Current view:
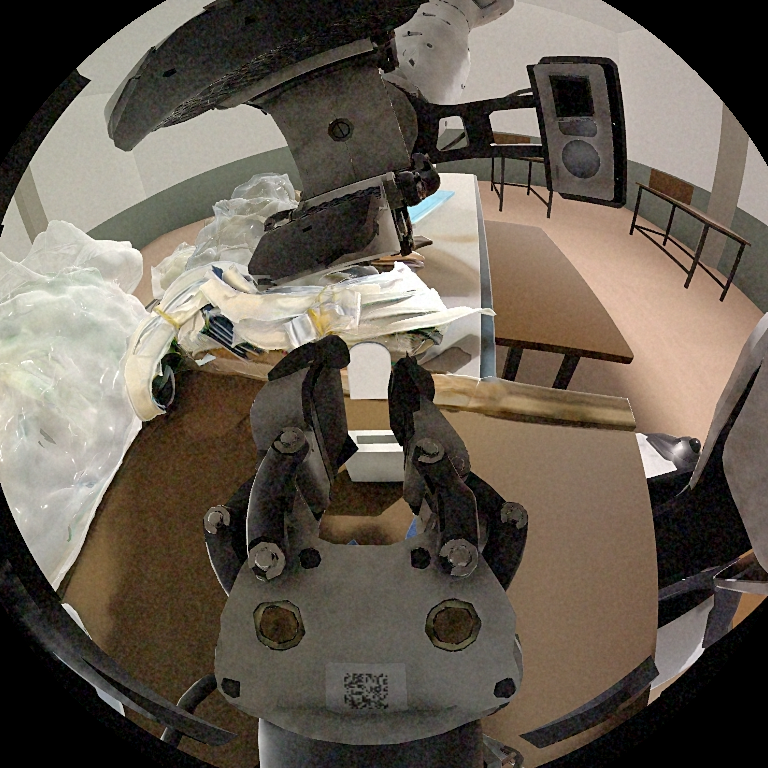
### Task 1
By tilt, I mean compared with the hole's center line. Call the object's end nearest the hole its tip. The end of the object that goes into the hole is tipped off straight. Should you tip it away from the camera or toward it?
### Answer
toward
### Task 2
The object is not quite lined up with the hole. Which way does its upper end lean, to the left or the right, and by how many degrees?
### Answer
To the right, 4°
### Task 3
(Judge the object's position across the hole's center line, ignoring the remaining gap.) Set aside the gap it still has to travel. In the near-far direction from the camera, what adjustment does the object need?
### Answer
Move it nearer the camera.
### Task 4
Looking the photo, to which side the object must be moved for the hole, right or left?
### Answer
Left
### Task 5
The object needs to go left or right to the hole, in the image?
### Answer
Left
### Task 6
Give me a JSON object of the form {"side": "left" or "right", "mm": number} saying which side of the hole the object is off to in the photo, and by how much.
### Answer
{"side": "right", "mm": 1.0}
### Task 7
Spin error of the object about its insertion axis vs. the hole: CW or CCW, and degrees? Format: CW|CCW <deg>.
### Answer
CCW 4
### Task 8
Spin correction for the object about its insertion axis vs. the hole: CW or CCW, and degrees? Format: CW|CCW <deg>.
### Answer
CW 4
